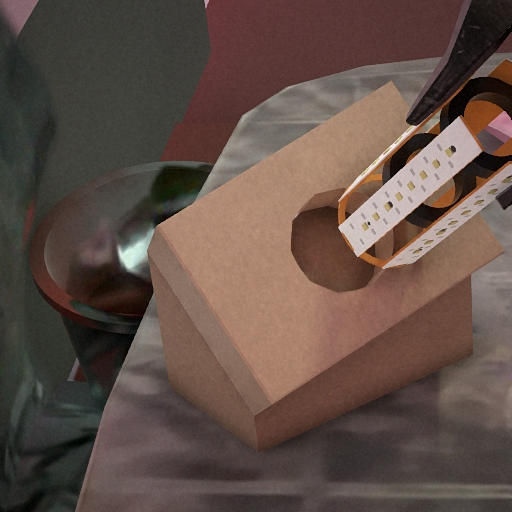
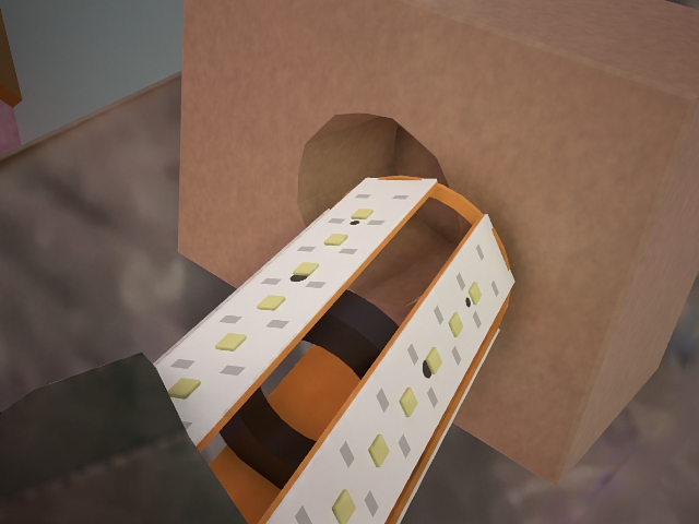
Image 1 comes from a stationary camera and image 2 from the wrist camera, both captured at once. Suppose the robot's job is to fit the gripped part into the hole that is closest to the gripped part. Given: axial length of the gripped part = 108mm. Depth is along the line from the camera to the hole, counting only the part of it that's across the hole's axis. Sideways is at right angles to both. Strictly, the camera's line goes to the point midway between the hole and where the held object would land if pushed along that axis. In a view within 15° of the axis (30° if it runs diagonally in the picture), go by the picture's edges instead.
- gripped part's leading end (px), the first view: (383, 221)
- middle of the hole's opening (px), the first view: (342, 240)
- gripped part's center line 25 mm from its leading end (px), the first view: (409, 198)
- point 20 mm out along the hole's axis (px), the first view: (351, 230)
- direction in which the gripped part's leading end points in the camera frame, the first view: [-0.33, 0.33, 0.89]
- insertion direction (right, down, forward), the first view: [-0.13, 0.17, 0.98]
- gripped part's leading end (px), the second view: (411, 270)
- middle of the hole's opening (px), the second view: (372, 212)
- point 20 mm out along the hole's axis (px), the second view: (308, 244)
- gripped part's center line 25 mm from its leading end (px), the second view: (361, 334)
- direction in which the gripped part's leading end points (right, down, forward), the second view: [0.40, -0.42, 0.81]
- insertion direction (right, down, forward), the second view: [0.63, -0.35, 0.70]
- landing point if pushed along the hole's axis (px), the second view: (433, 257)
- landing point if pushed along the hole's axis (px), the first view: (379, 225)
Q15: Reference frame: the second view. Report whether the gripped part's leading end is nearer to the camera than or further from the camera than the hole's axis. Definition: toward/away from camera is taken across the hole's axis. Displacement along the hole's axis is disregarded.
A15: nearer
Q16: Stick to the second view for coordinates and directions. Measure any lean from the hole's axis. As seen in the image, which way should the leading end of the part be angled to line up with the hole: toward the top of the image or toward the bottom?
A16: bottom
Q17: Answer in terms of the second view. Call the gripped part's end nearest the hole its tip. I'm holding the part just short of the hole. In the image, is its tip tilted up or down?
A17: Up
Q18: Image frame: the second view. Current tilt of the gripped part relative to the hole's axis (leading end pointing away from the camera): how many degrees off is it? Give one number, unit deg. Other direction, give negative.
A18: 12
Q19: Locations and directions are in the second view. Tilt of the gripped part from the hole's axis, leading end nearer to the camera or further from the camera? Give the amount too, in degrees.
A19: further, 12°
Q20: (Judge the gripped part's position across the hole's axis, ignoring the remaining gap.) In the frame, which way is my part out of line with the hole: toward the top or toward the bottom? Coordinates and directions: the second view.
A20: bottom
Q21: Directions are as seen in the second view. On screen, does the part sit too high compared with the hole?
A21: No
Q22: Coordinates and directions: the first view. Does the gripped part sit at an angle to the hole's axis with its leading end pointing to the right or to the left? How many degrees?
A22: left, 12°
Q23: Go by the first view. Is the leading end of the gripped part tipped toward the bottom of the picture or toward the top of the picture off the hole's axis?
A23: down
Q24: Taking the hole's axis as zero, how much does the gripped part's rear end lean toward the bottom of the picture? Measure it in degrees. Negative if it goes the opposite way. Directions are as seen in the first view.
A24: -10
